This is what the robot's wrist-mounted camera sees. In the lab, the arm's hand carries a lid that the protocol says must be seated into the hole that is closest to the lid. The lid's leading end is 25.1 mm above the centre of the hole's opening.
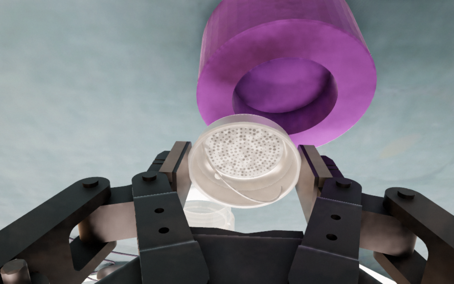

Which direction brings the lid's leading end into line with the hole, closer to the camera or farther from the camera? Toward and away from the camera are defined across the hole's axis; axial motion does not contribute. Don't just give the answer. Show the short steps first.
Leading end at [243, 149], hole at [284, 101]
Gap along the axis ≈ 25.1 mm
Pushed straight in, it lands at [243, 112]
Its miss has a component of 8.1 px farther from the camera
Scale that way ≈ 1.38 px/mm
Offset = 8.1 / 1.38 = 5.9 mm
Final answer: closer
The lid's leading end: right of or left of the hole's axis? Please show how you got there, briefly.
Leading end at [243, 149], hole at [284, 101]
Gap along the axis ≈ 25.1 mm
Pushed straight in, it lands at [243, 112]
Its miss has a component of 41.9 px left
Scale that way ≈ 1.92 px/mm
Offset = 41.9 / 1.92 = 21.8 mm
Final answer: left
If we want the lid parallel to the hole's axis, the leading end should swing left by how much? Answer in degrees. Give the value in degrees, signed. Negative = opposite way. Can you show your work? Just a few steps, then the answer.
Leading end at [243, 149]
30 mm back along its center line: [243, 194]
If it were straight, that would be at [245, 203]
The difference has a component of 0.1 px left
At about 2.36 px/mm, that's 0.1 / 2.36 = 0.0 mm
Its back end leans asin(0.0 / 30) = 0° that way
Final answer: 0
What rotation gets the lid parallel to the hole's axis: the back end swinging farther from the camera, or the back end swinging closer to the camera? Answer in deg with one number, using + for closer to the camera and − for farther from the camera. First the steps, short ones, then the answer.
Leading end at [243, 149]
30 mm back along its center line: [243, 194]
If it were straight, that would be at [245, 203]
The difference has a component of 7.8 px closer to the camera
At about 1.24 px/mm, that's 7.8 / 1.24 = 6.3 mm
Its back end leans asin(6.3 / 30) = 12° that way, so its leading end points farther from the camera
Final answer: -12
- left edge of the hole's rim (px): [232, 105]
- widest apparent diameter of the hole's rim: 107 px
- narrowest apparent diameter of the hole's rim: 77 px
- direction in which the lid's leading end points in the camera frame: [0.04, -0.61, 0.79]
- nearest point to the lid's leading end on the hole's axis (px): [289, 137]
